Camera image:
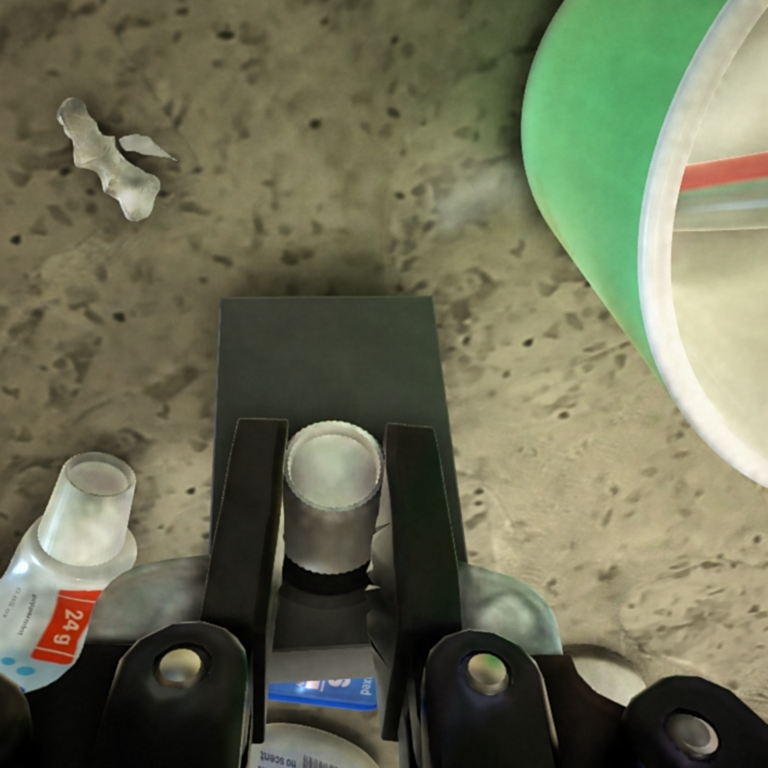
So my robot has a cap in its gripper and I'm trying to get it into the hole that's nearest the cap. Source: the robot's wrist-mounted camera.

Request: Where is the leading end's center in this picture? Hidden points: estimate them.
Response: (330, 522)

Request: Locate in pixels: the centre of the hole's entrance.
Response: (328, 532)

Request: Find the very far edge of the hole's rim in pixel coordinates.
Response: (332, 473)

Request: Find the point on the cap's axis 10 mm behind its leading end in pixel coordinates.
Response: (332, 491)

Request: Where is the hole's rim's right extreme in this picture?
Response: (393, 535)

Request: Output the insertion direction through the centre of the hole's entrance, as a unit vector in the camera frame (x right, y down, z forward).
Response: [-0.08, 0.53, 0.85]

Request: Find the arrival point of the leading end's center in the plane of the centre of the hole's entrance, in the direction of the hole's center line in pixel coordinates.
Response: (329, 530)

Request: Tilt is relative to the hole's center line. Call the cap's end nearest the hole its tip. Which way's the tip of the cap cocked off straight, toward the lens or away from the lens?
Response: Toward

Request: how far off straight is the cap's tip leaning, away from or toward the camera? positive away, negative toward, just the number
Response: -4°

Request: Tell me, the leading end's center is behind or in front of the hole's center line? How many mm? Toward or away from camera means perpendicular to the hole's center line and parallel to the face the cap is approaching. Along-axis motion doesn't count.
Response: 0.3 mm behind

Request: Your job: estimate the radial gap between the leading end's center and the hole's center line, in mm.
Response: 0.3

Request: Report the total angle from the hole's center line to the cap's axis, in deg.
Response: 4
